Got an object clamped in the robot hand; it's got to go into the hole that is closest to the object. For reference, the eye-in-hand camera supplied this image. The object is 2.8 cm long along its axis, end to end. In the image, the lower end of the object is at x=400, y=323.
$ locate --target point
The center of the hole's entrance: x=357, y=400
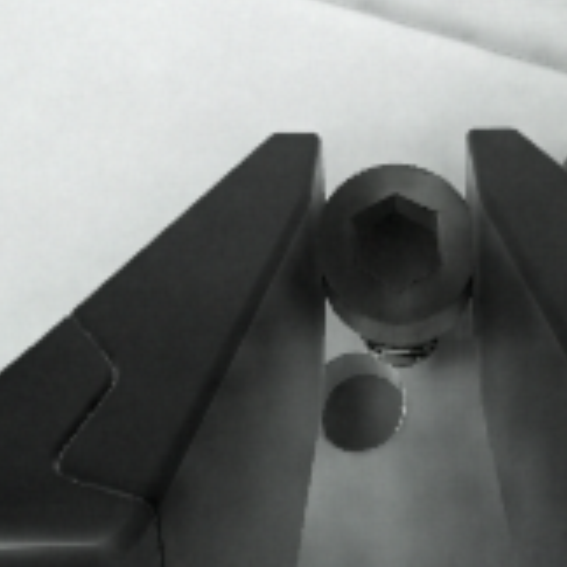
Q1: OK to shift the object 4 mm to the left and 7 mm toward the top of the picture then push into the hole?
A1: No. That move goes the wrong way. Tilt the object's top 3.4 deg to the left and 2.2 deg toward the top of the picture, pivoting on its leading end. Shift the object 4 mm to the left and 7 mm toward the bottom of the picture. Then push it straight in.
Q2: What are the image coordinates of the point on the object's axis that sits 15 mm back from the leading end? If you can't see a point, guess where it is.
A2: x=398, y=283
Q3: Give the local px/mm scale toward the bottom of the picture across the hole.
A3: 11.0
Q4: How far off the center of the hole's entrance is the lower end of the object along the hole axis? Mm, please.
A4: Unclear when looking along the axis: probably 0 to 12 mm. A look from the side would settle it.
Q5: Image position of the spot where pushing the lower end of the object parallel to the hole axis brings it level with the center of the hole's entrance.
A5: x=400, y=325
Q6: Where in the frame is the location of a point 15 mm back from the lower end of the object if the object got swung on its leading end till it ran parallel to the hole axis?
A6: x=387, y=277
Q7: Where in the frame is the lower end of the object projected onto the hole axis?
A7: x=356, y=398
